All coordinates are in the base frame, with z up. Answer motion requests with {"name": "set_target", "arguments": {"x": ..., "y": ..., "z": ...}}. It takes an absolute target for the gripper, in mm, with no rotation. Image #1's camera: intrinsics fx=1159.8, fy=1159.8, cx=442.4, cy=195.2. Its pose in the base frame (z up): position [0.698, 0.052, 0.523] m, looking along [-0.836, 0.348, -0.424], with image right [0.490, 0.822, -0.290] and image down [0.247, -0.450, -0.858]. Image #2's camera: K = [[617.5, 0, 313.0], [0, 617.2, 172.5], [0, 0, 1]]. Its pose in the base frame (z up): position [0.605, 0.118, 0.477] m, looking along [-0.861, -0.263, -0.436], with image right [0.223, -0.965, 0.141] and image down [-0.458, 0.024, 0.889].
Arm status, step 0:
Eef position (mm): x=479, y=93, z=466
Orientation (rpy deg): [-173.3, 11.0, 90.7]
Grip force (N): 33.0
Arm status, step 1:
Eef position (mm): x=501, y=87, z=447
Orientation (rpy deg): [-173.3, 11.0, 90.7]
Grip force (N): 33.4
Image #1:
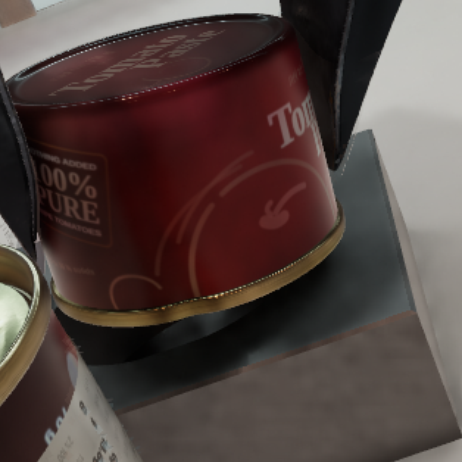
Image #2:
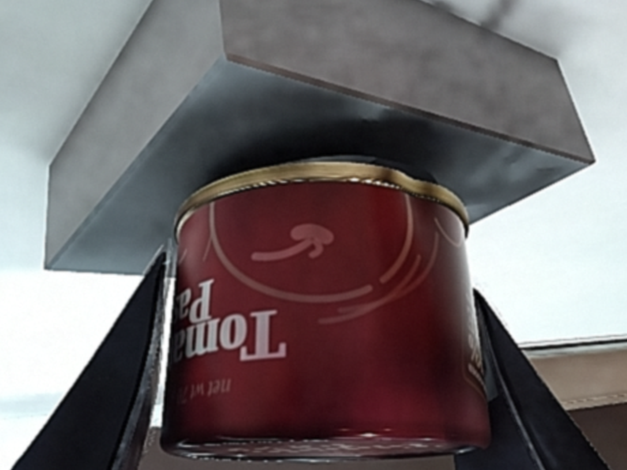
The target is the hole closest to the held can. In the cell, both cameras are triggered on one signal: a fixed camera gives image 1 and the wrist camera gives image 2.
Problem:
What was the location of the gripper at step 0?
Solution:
x=479, y=93, z=466
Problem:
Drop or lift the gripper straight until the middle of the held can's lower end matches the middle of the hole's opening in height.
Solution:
{"name": "set_target", "arguments": {"x": 501, "y": 87, "z": 438}}
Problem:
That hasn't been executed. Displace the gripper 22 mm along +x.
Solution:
{"name": "set_target", "arguments": {"x": 523, "y": 87, "z": 447}}
